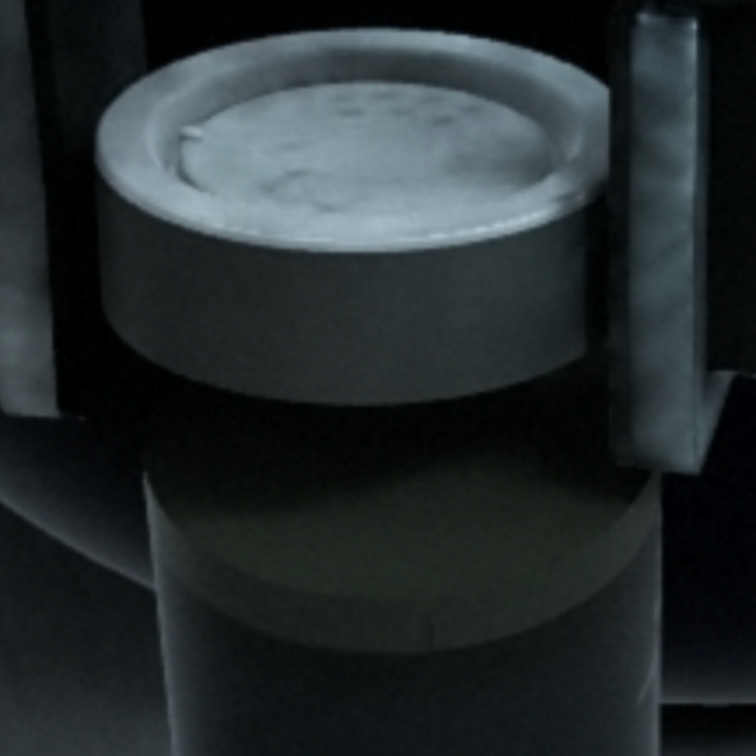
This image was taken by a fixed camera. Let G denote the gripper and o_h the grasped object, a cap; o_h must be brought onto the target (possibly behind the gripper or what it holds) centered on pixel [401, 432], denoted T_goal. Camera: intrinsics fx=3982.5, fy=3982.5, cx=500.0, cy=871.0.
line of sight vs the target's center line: 53°
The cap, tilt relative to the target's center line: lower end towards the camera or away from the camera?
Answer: towards
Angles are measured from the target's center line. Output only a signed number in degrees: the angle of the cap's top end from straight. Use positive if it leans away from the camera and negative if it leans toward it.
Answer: 10
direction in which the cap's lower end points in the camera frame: [0.00, 0.84, 0.55]
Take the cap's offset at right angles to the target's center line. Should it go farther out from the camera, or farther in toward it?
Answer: Farther in toward the camera, 4.0 mm.
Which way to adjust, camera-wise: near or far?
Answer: Near.
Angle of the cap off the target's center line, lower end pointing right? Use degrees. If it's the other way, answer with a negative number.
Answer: -3
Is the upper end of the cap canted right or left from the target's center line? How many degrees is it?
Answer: 3° right
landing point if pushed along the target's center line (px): [375, 403]
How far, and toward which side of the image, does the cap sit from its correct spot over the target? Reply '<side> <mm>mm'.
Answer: left 1.9mm
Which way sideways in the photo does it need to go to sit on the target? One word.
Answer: right
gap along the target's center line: 11.2 mm
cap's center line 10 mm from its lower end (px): [364, 164]
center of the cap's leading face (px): [366, 286]
